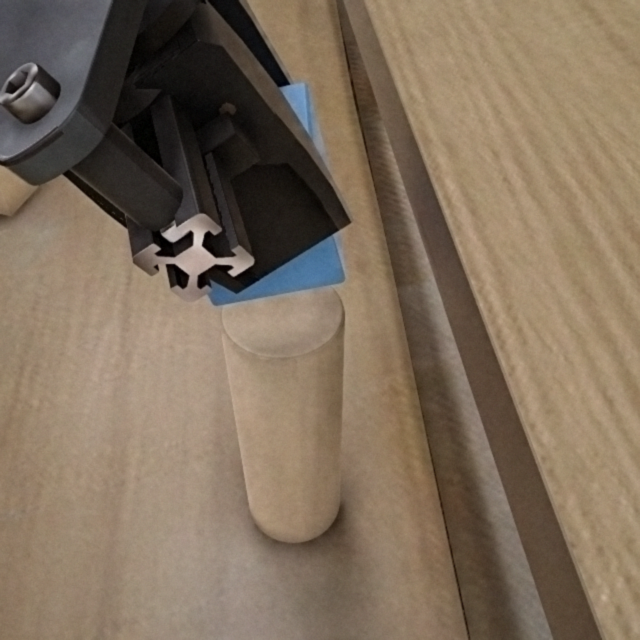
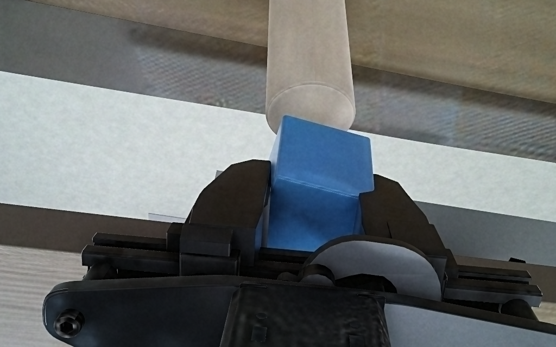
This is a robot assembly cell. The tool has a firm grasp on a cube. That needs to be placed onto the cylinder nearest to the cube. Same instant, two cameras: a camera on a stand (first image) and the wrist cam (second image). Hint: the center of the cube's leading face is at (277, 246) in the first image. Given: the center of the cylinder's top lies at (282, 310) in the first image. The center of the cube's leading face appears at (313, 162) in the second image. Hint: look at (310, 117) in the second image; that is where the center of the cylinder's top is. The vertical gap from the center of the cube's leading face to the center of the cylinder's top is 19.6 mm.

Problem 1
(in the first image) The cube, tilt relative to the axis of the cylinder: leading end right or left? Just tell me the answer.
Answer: right
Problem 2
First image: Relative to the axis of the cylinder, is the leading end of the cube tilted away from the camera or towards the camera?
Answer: away
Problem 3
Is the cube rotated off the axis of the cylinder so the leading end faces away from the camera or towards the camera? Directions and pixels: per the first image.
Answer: away
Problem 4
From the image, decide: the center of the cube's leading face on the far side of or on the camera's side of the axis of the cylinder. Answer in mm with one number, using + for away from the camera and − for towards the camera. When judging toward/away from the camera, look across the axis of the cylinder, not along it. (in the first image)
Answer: 0.5
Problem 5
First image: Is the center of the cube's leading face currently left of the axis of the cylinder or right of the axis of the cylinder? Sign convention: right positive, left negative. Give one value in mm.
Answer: -0.2
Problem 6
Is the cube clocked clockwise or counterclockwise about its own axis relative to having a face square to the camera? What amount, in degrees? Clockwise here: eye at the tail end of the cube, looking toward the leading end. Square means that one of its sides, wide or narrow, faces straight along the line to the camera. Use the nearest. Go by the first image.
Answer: clockwise, 14°
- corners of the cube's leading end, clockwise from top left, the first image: (215, 214), (336, 189), (346, 283), (212, 308)
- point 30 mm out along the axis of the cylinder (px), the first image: (275, 209)
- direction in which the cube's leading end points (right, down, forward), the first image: [0.21, 0.56, 0.80]
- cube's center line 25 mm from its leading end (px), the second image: (310, 215)
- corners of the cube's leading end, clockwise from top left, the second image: (283, 113), (371, 137), (340, 206), (259, 185)
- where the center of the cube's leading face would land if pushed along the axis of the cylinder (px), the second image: (311, 116)
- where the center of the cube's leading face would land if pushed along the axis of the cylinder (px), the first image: (281, 309)
